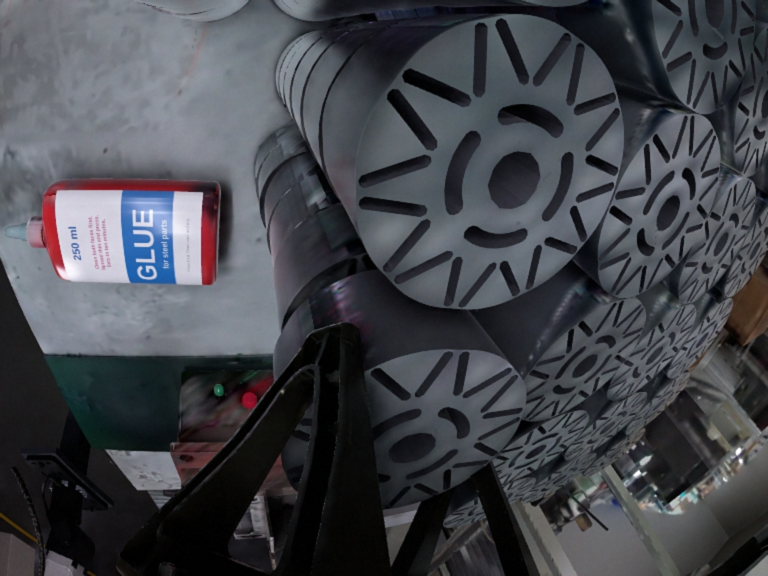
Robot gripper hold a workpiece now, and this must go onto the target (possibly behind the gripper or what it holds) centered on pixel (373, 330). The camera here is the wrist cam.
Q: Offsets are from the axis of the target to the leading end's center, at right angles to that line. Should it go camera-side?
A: No.

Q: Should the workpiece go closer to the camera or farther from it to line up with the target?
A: Farther

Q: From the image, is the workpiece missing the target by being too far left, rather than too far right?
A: Yes

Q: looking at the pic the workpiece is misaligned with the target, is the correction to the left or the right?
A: to the right

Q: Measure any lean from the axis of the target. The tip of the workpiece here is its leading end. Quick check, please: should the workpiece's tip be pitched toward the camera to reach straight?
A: Yes
